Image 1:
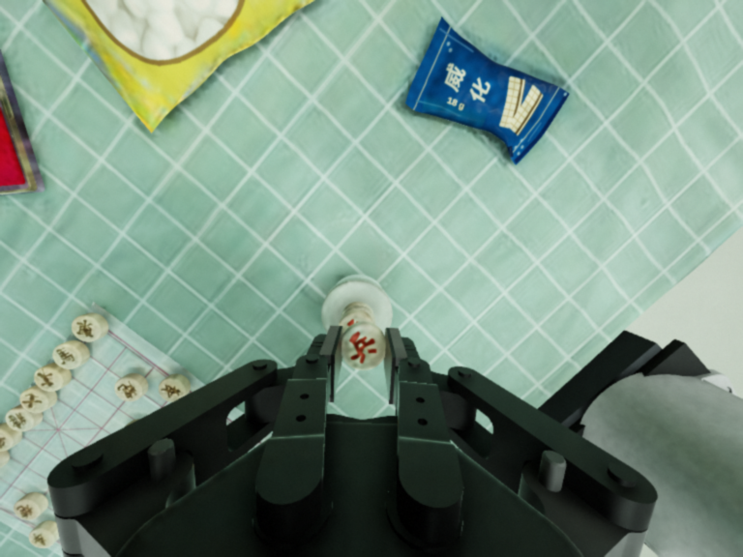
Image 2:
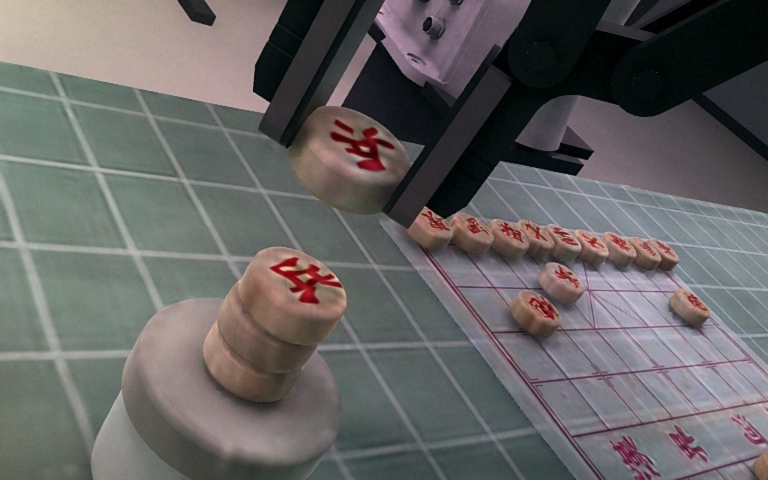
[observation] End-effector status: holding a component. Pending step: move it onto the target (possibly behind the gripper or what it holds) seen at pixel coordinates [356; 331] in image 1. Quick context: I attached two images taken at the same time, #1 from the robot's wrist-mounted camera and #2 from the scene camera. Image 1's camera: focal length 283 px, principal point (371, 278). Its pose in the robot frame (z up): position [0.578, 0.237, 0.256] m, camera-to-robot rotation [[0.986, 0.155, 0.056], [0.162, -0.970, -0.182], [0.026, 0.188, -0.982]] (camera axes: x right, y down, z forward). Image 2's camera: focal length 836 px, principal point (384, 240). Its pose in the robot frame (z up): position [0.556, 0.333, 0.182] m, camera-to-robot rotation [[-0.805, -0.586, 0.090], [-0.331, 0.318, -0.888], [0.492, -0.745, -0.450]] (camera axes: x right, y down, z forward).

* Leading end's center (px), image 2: (339, 176)
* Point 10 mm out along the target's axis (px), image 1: (356, 337)
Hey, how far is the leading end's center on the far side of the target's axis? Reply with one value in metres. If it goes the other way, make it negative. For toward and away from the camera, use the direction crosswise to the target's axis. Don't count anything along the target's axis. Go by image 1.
-0.005
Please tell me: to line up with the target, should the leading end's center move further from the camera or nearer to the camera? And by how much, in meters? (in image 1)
0.005 m further
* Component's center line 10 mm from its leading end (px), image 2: (360, 141)
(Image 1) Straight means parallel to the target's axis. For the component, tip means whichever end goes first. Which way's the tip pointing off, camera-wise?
Away from the camera.
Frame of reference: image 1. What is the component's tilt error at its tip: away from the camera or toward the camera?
The tip is off by 8° away from the camera.
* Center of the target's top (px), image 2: (302, 279)
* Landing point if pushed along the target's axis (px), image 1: (363, 324)
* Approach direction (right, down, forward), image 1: [-0.03, -0.19, 0.98]
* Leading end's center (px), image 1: (363, 342)
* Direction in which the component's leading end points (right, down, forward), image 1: [-0.03, -0.05, 1.00]
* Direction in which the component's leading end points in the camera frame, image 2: [-0.46, 0.68, 0.57]
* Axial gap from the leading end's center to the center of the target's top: 0.030 m
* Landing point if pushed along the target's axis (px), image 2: (278, 277)
